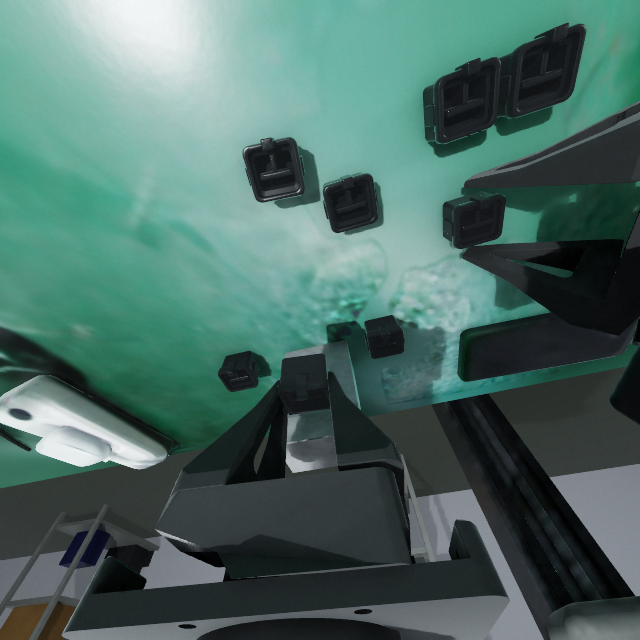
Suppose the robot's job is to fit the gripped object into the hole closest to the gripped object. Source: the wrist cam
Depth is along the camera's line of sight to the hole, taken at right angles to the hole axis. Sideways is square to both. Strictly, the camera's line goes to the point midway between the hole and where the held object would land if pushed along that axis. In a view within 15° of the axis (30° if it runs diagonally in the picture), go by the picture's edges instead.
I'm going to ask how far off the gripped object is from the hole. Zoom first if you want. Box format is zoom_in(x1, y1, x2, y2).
zoom_in(230, 330, 400, 500)
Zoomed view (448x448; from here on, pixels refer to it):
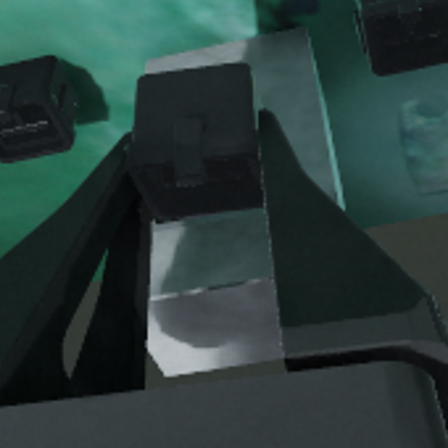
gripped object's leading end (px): (215, 169)
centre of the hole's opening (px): (206, 179)
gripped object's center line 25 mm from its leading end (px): (193, 118)
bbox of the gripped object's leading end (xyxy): [158, 123, 274, 220]
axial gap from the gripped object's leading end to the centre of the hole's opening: 27 mm
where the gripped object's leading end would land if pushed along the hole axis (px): (240, 231)
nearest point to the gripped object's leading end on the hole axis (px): (180, 119)

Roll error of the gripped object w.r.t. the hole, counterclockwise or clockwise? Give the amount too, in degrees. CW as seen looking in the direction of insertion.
clockwise, 2°

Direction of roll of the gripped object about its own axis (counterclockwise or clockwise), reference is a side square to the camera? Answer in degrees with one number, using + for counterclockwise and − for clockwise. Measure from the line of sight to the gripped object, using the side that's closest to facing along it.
-21

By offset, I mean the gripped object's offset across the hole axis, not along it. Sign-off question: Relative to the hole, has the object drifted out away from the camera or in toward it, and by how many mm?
In toward the camera, 21 mm

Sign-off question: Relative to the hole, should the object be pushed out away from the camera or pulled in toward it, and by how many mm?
Out away from the camera, 21 mm

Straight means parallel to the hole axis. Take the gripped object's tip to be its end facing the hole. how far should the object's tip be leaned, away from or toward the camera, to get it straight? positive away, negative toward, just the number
-13°

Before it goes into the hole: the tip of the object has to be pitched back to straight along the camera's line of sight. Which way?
Toward the lens
